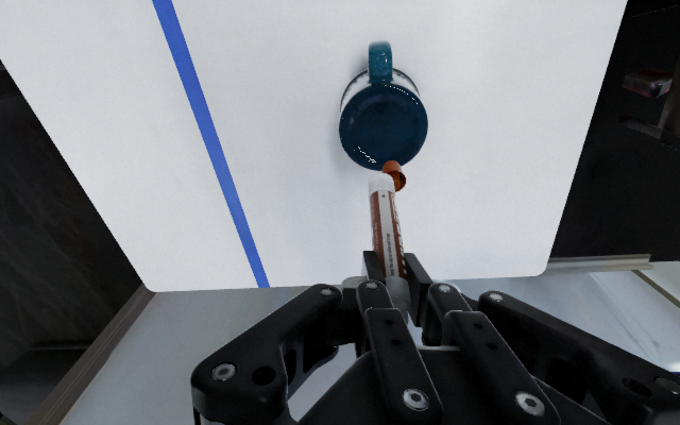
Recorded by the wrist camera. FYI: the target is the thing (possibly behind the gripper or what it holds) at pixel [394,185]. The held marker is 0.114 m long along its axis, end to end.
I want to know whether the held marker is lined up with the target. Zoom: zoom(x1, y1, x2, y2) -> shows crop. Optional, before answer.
zoom(320, 120, 430, 230)
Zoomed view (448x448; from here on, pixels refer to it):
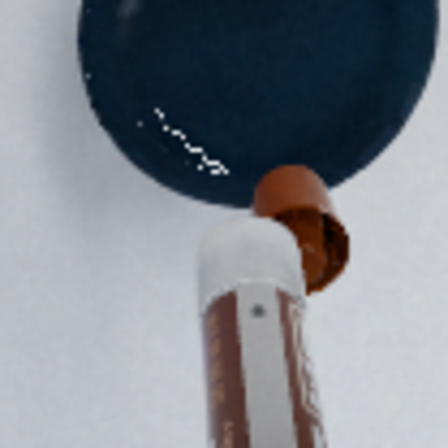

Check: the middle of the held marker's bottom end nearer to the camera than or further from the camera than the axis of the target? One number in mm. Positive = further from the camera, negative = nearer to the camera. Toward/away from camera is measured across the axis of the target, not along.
-8.3

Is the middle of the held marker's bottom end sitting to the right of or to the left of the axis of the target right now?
Left

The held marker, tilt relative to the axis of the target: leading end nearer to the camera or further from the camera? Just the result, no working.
Nearer

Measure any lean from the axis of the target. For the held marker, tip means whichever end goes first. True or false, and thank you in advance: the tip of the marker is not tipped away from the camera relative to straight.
True
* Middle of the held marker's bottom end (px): (246,257)
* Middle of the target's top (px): (301,266)
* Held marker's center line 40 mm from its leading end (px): (264,432)
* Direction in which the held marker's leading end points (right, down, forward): [0.02, -0.71, 0.70]
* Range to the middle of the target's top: 22.6 cm
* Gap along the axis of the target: 9.9 mm
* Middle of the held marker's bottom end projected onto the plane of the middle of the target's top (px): (244,231)
